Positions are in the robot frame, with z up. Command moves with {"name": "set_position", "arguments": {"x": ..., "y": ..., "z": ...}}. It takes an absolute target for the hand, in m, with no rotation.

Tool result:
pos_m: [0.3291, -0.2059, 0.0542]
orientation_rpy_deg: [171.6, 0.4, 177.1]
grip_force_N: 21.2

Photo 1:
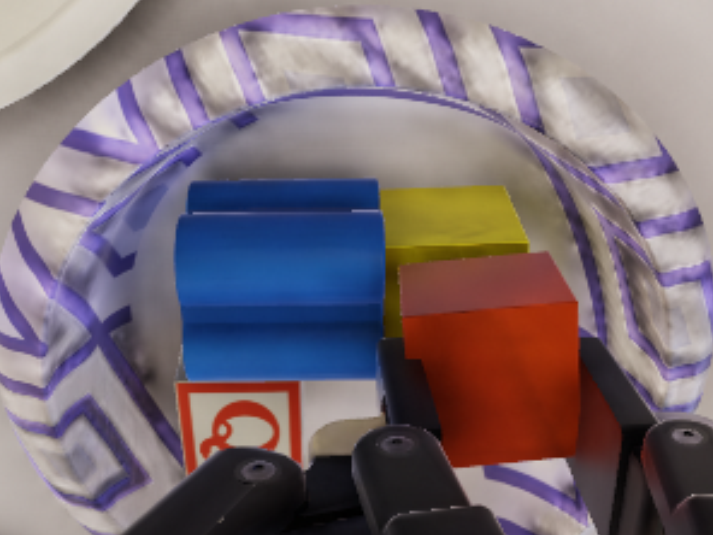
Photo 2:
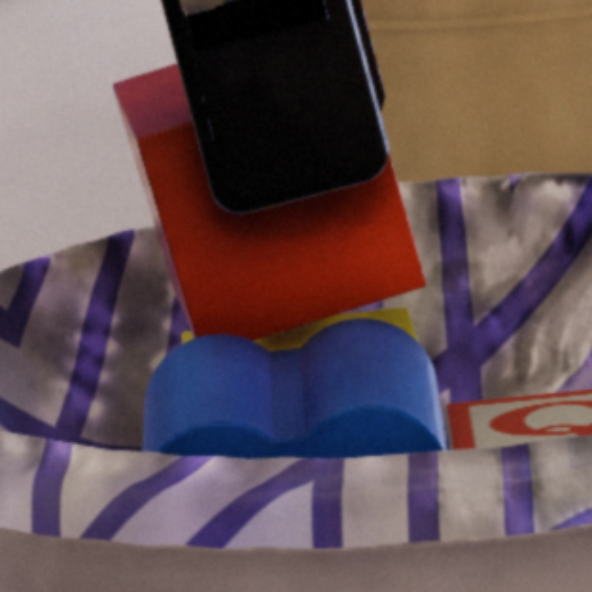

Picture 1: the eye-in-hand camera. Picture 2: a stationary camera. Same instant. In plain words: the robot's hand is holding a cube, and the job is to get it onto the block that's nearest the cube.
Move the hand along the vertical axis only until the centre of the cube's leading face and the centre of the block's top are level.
{"name": "set_position", "arguments": {"x": 0.3291, "y": -0.2059, "z": 0.0480}}
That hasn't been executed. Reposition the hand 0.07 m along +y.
{"name": "set_position", "arguments": {"x": 0.3291, "y": -0.1359, "z": 0.0542}}
